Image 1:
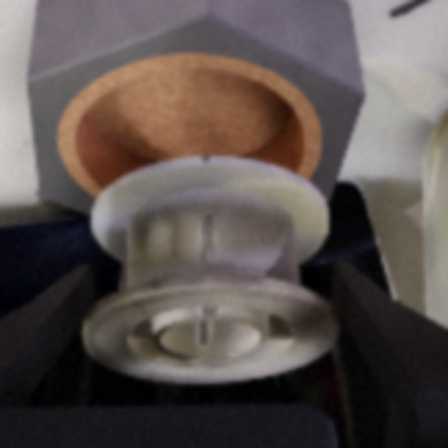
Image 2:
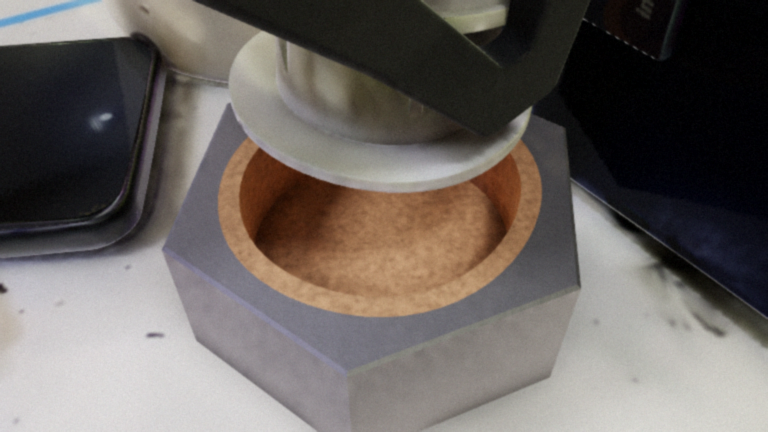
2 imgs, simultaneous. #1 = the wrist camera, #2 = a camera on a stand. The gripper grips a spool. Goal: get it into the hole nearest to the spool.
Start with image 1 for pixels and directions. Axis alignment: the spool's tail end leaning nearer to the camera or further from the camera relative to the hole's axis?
Further

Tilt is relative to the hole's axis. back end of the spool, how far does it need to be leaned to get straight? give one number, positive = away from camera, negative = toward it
-5°

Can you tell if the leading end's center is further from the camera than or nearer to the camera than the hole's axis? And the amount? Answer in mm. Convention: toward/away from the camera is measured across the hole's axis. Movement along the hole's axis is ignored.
3.1 mm further

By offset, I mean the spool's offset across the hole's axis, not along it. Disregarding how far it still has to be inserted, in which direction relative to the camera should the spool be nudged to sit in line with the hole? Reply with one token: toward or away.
toward

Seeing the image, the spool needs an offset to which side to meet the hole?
The left

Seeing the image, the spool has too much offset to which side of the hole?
The right

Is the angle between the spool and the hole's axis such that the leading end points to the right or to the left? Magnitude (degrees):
1 deg right
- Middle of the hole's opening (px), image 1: (192, 151)
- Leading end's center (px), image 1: (212, 222)
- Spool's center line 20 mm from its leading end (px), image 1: (212, 298)
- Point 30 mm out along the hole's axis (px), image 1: (194, 251)
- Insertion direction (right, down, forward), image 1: [-0.03, -0.80, 0.59]
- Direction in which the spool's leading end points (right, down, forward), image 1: [-0.01, -0.85, 0.52]
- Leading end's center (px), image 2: (383, 89)
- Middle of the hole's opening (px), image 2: (380, 181)
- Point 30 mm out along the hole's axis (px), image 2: (379, 60)
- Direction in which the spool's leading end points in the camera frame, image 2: [-0.08, 0.69, 0.72]
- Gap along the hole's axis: 19.7 mm
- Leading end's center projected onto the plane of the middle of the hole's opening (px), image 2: (383, 164)
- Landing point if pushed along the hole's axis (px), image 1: (210, 158)
